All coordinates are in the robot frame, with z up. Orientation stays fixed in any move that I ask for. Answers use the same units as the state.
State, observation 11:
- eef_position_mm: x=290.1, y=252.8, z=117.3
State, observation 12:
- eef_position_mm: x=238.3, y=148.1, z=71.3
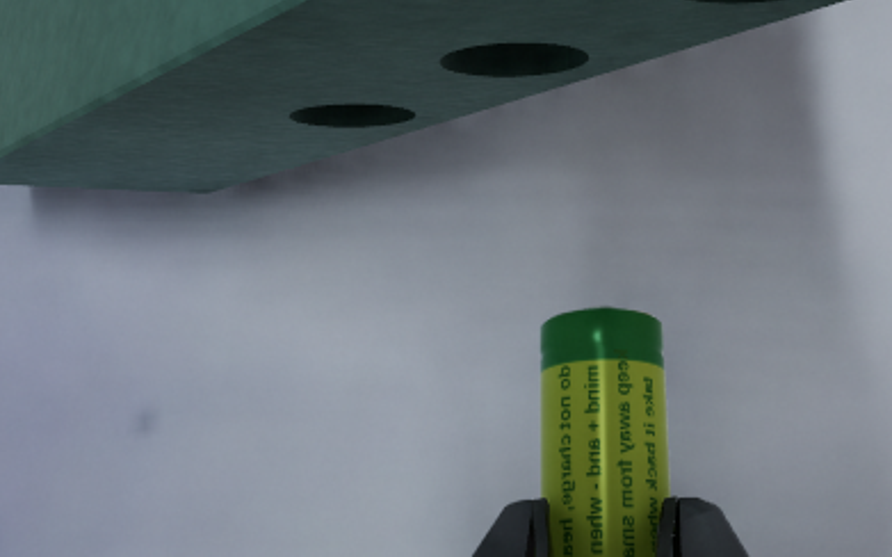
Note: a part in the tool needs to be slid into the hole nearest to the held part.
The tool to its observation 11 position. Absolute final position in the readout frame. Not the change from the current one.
x=290.1, y=252.8, z=117.3

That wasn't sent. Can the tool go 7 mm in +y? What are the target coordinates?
x=238.3, y=155.1, z=71.3
